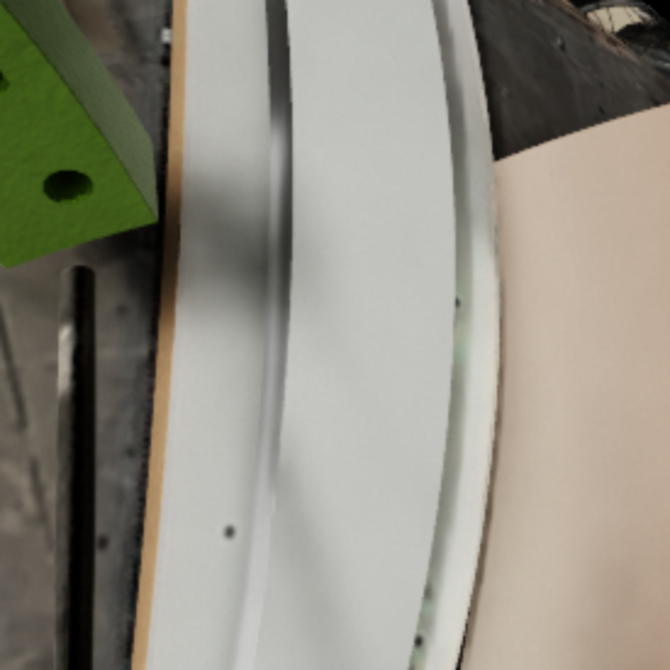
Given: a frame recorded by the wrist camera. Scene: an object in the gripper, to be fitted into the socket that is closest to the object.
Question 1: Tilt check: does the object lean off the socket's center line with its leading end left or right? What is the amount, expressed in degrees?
0°
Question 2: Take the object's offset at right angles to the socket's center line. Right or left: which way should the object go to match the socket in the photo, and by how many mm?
Left, 3 mm
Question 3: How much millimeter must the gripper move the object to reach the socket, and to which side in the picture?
3 mm to the left
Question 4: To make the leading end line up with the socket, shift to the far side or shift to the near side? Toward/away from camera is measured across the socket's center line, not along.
Near side
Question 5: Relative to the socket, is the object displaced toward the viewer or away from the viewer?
Away from the viewer
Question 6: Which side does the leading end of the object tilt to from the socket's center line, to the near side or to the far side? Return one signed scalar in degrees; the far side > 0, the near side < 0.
-2
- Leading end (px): [78, 275]
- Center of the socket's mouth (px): [68, 187]
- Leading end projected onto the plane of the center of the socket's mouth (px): [79, 207]
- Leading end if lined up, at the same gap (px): [65, 255]
